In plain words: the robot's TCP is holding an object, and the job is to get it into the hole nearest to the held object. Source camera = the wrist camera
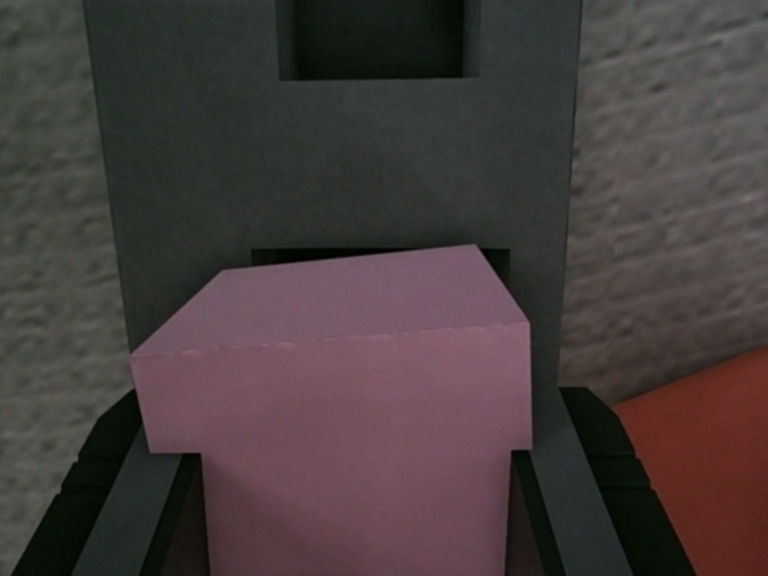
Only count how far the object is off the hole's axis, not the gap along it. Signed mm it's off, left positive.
3 mm
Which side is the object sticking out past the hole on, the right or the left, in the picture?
left
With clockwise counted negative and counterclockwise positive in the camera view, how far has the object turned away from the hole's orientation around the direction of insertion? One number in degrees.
+5°
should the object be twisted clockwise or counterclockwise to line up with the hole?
clockwise
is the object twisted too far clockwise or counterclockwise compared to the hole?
counterclockwise
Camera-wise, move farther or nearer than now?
Farther
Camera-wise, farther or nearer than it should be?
Nearer
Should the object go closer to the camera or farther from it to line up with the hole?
Farther
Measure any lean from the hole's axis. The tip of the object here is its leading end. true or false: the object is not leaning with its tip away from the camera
false
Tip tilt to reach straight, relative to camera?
2° toward the camera.
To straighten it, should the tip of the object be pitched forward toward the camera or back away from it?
The tip should be pitched forward toward the camera.
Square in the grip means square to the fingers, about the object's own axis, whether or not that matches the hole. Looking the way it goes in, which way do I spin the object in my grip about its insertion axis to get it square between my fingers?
Clockwise
